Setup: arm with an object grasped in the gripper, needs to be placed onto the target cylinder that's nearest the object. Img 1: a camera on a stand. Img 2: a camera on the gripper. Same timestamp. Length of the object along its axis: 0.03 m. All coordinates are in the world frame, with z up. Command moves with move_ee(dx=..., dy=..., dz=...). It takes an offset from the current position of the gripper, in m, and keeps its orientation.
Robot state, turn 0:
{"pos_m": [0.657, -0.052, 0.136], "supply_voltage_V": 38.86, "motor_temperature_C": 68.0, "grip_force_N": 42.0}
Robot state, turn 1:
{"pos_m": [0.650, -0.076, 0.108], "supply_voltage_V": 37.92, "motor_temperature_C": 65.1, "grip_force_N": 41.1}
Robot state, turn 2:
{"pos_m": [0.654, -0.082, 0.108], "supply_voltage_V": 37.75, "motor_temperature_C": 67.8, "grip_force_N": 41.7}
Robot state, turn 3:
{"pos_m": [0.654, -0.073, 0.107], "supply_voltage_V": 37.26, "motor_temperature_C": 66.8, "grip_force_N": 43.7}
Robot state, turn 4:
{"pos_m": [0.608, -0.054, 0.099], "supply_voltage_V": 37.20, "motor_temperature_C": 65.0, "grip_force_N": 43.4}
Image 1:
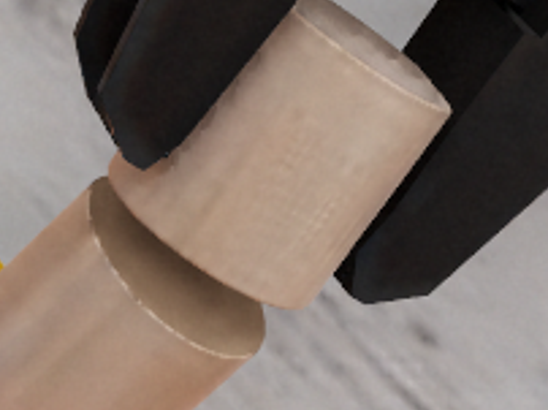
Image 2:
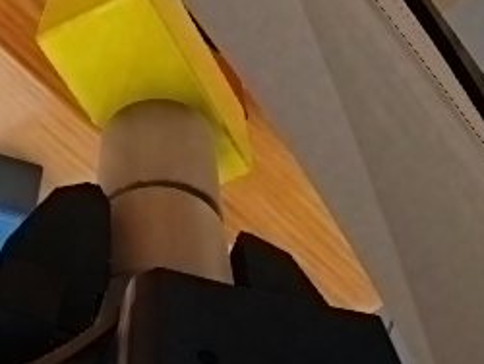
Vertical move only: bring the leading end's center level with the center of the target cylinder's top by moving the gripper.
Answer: move_ee(dx=0.000, dy=0.000, dz=-0.005)
